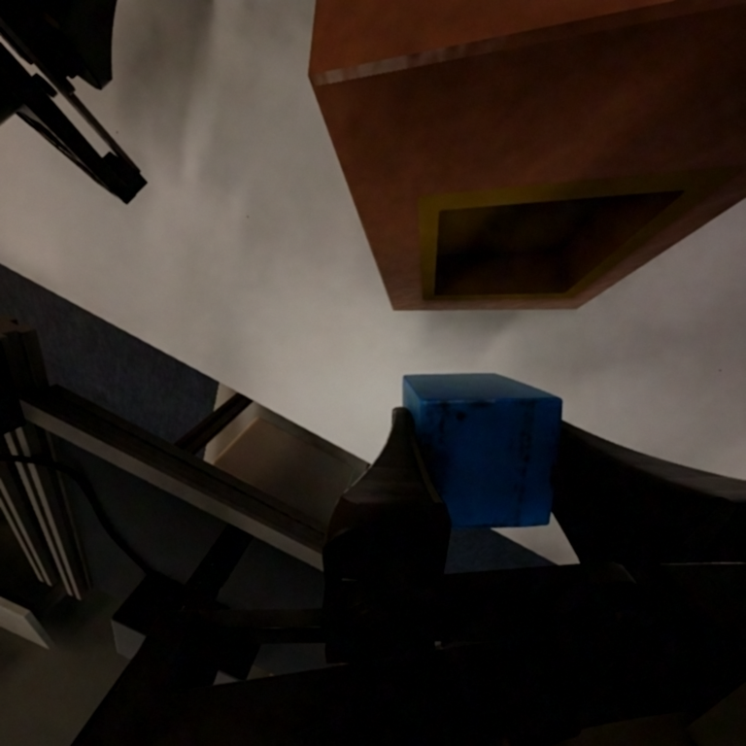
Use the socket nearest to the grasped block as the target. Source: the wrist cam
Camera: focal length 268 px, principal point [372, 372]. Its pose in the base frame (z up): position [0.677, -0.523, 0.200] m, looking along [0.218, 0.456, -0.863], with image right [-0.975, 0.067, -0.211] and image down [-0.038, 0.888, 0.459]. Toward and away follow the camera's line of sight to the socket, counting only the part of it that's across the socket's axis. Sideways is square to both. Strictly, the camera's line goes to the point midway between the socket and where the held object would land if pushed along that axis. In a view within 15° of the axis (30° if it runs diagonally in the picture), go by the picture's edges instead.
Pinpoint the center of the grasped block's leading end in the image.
[466, 383]

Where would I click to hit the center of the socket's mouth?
[516, 261]

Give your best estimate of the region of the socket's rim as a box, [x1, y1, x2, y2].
[434, 189, 688, 295]

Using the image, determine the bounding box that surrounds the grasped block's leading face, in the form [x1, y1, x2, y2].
[402, 372, 566, 400]

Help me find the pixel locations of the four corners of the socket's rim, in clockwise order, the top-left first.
[439, 210], [688, 189], [564, 293], [434, 295]

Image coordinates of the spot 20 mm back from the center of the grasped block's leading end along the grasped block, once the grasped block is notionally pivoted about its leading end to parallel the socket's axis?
[465, 430]

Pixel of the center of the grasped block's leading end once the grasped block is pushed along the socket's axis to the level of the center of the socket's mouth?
[468, 296]

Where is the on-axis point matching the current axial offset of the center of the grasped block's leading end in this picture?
[516, 376]

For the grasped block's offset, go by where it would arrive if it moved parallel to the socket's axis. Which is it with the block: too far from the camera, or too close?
Too far from the camera, 25.5 mm.

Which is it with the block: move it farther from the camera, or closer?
Move it closer to the camera, 25.5 mm.

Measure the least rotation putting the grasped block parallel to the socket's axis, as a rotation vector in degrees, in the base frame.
[17, 1, -1]

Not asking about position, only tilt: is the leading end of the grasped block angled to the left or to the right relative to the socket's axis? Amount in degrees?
2.2 degrees right

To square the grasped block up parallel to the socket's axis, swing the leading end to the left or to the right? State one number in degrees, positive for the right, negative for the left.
-2.2

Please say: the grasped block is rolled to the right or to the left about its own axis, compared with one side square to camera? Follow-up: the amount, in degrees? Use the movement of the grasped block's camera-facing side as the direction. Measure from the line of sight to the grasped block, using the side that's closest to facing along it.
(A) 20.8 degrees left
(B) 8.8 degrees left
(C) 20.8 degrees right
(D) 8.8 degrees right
C

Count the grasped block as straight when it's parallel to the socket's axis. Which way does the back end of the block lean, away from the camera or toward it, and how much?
Away from the camera, 17.0 degrees.

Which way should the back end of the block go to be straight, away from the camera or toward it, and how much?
Toward the camera, 17.0 degrees.

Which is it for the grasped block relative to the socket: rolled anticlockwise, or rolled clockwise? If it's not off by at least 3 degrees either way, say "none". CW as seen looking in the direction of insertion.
Clockwise

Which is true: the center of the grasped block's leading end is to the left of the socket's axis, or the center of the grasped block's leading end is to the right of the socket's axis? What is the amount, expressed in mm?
16.6 mm left

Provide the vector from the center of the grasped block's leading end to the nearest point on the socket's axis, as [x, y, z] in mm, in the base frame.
[-11.6, -16.0, 23.1]
